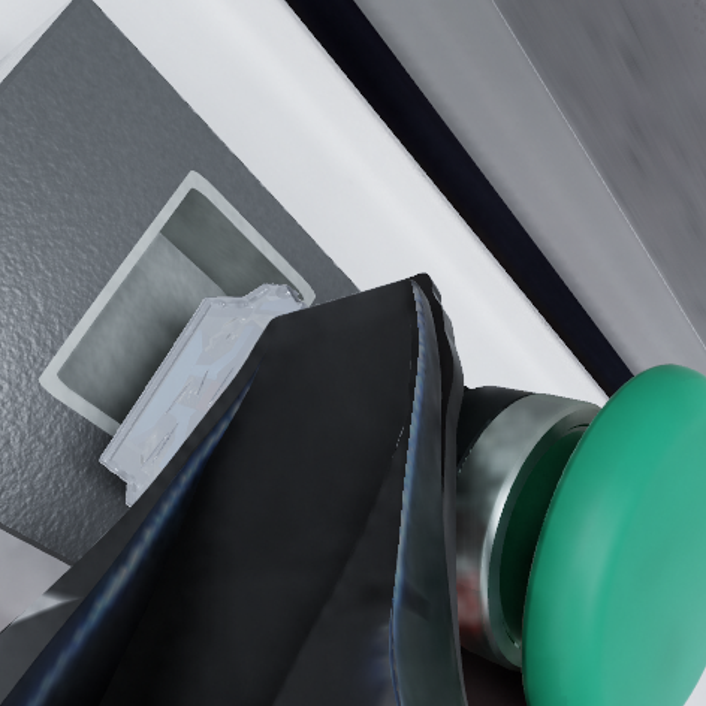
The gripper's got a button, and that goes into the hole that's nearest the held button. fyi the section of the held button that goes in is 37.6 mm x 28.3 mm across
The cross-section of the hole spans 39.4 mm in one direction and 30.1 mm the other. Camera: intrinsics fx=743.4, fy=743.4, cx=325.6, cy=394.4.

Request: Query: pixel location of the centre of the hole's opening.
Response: (193, 333)
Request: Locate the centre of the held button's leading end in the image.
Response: (214, 422)
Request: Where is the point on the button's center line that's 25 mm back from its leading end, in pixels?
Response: (316, 456)
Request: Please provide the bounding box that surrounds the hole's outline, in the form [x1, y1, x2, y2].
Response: [52, 183, 306, 475]
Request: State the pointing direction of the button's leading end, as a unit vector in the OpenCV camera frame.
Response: [-0.67, -0.16, 0.72]
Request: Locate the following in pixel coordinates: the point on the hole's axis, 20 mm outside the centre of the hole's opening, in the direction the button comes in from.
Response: (258, 338)
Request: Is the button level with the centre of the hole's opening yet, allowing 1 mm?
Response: No
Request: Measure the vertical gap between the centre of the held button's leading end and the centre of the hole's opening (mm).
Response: 9.4
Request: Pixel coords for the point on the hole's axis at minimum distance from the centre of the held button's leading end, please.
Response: (221, 335)
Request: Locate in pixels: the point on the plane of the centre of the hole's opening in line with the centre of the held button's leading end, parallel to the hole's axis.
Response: (187, 415)
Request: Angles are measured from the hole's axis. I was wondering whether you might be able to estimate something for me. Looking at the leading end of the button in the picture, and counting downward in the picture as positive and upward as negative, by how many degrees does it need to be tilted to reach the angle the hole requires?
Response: +3°
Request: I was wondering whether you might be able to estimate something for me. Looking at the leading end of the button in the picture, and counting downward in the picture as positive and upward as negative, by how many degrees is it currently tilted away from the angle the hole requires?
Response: -3°
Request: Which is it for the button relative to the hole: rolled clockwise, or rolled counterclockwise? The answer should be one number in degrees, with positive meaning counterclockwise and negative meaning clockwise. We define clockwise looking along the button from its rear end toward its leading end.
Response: 1
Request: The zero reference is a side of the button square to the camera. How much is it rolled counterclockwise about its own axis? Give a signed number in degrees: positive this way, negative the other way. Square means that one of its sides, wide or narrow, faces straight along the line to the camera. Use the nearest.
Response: -16
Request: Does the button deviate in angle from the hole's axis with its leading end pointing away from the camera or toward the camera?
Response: Toward
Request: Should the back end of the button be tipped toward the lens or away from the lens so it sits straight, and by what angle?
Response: Toward the lens, 5°
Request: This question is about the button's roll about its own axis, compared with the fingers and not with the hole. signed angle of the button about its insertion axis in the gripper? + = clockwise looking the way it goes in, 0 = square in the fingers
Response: -6°
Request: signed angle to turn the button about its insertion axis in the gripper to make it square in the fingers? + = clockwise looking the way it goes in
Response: +6°
